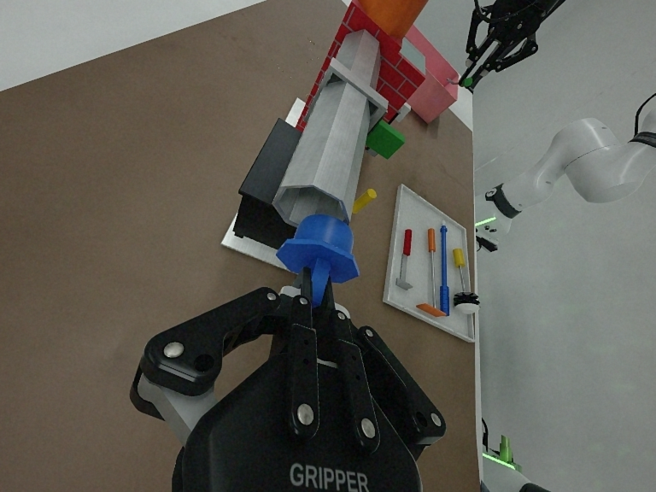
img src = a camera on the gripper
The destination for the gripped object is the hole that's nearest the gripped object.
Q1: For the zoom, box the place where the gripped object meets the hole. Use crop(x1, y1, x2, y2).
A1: crop(250, 140, 430, 320)
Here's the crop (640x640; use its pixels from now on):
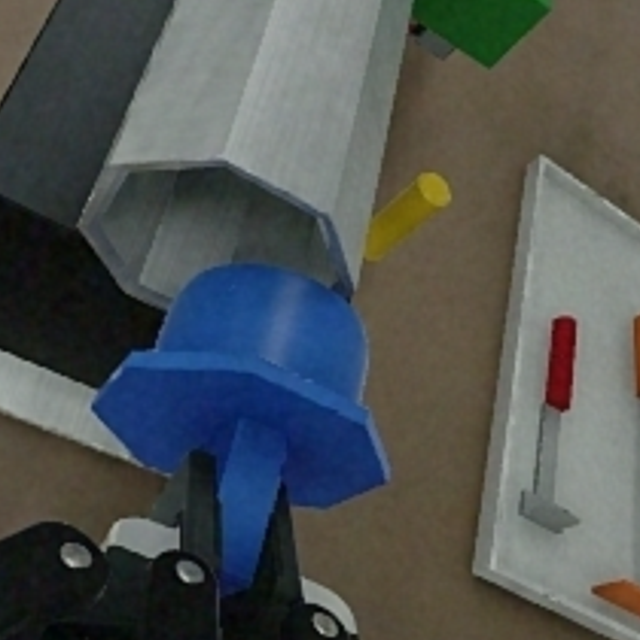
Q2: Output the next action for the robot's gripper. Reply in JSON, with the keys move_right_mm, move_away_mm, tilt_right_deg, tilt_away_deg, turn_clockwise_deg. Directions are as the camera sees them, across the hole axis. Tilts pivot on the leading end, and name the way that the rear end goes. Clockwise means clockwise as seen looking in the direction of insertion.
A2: {"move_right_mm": -16.3, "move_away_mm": -17.6, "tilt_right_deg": 1, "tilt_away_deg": 1, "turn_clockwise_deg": 0}
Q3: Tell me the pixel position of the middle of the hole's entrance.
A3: (216, 259)
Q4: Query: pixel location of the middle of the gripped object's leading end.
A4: (271, 325)
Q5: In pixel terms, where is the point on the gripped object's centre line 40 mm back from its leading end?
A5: (230, 475)
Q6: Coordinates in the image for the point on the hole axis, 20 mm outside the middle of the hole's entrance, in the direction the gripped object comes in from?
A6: (192, 334)
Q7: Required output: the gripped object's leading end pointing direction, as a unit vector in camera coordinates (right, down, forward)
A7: [0.22, -0.84, 0.50]
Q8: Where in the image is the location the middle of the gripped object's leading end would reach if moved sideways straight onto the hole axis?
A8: (214, 263)
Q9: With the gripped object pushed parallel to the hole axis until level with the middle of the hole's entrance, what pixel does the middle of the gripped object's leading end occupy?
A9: (272, 320)
